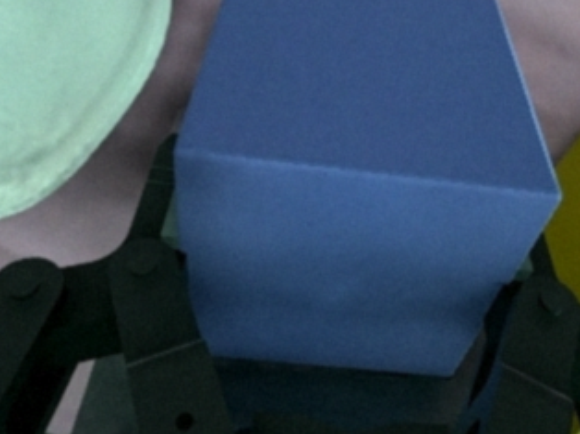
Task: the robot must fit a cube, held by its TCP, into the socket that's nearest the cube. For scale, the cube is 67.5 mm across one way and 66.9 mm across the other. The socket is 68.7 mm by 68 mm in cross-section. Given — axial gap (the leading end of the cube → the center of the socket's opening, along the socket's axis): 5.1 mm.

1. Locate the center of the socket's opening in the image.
[320, 260]
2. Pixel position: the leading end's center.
[325, 251]
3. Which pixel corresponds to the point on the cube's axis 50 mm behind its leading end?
[354, 127]
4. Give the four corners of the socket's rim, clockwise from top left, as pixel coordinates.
[220, 170], [418, 189], [452, 380], [180, 363]
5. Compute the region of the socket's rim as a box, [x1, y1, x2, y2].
[180, 170, 452, 380]
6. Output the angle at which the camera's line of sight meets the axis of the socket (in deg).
40 degrees
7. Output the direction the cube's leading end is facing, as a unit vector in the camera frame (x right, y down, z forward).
[-0.15, 0.74, 0.66]
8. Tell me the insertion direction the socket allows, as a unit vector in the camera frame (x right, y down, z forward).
[-0.16, 0.80, 0.59]
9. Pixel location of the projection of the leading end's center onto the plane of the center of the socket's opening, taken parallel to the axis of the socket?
[323, 262]
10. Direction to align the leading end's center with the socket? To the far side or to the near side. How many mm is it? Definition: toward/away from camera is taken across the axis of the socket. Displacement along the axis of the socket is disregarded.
Far side, 0.4 mm
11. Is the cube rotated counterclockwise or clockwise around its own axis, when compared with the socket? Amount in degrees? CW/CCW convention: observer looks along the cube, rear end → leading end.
Clockwise, 2 degrees
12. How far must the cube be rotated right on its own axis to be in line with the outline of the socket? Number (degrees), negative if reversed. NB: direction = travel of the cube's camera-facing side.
2
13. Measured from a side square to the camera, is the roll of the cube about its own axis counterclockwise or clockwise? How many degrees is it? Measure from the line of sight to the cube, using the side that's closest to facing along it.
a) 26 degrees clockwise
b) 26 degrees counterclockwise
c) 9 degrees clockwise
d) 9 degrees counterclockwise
d
